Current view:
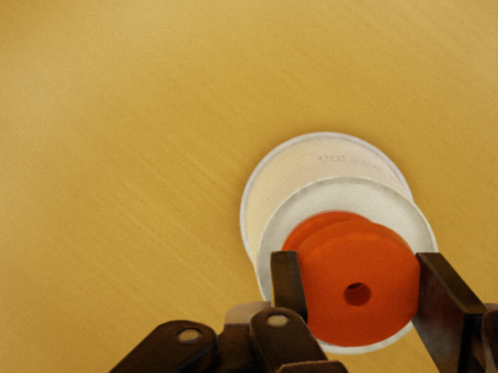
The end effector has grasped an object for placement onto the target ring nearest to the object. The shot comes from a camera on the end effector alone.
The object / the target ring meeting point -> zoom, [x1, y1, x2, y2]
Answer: [230, 133, 470, 373]
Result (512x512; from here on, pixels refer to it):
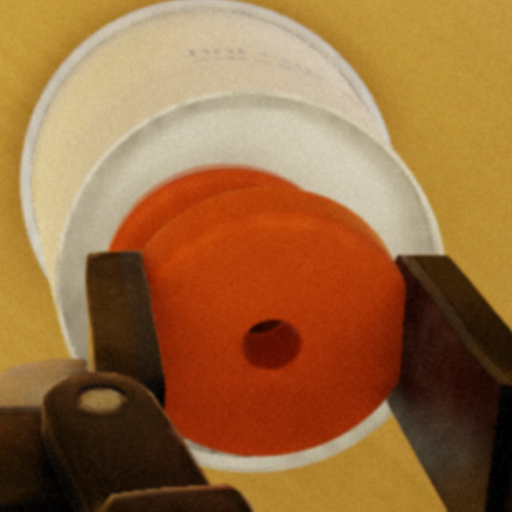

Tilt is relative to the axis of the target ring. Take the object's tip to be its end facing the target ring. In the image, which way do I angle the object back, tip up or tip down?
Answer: Tip down

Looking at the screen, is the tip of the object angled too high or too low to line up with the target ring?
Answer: Too high

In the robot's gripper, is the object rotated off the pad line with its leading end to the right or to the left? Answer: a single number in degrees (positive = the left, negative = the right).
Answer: 0.2

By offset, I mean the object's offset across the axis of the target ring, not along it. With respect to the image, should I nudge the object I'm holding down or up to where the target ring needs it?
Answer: down

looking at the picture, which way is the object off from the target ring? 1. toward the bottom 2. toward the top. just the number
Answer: 2
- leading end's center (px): x=258, y=304
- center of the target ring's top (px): x=230, y=297

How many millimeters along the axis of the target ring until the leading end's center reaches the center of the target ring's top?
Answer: Hard to tell from nearly end-on: about 0 to 15 mm. A side view would settle it.
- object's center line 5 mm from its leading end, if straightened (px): x=262, y=313
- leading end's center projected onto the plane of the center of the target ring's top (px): x=250, y=285
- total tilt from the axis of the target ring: 19.7 deg
